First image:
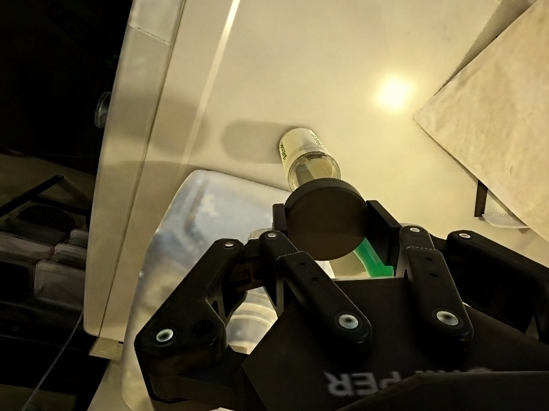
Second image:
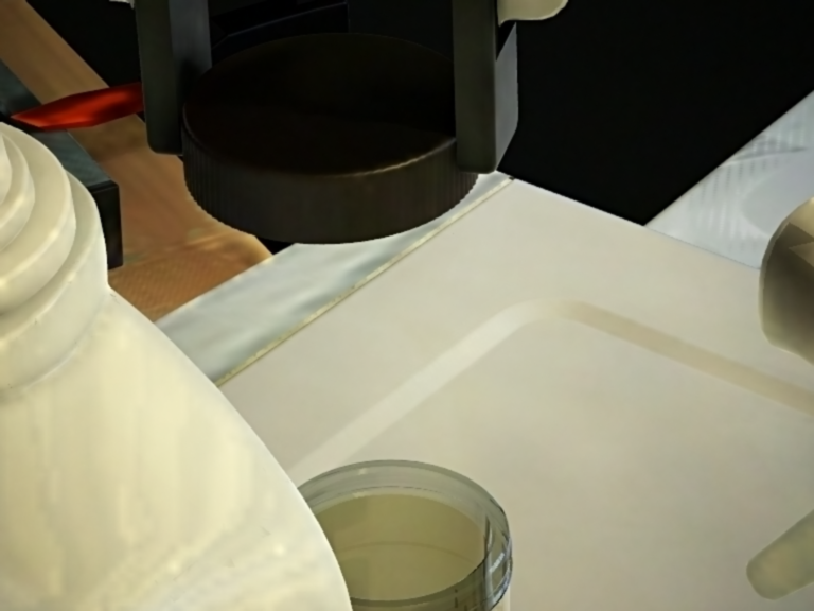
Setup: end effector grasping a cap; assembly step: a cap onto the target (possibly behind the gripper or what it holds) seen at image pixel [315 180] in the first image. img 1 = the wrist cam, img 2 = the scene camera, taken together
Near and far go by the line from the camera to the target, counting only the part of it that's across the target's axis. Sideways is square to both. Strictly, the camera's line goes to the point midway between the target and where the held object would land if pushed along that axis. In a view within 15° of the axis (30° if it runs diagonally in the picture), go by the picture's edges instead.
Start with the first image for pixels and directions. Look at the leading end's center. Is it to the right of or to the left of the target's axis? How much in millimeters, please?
5.8 mm left
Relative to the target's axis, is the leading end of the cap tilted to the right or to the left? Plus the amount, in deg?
1° right
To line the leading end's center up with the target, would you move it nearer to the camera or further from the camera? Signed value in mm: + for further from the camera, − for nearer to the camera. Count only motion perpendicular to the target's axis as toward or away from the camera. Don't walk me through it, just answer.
+10.2
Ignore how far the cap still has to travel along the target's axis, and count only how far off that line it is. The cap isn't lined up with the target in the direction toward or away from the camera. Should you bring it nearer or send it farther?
Farther
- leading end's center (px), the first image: [322, 215]
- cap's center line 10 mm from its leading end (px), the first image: [326, 224]
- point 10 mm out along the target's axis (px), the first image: [317, 184]
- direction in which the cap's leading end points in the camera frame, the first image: [-0.05, -0.47, 0.88]
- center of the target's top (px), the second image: [388, 530]
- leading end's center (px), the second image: [333, 166]
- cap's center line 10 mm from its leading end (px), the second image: [330, 115]
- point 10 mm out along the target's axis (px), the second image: [386, 487]
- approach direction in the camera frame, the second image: [0.02, 0.83, 0.55]
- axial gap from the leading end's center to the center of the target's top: 72.9 mm
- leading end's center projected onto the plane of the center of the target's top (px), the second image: [346, 502]
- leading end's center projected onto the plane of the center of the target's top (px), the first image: [304, 173]
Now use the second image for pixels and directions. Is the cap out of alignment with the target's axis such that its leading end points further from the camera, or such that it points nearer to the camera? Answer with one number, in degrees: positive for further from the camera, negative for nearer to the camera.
0
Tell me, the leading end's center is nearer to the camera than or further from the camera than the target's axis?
further
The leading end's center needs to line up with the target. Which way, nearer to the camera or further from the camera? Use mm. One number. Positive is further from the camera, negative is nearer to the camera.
-9.0
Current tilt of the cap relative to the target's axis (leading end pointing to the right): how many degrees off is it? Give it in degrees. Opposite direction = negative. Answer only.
+1
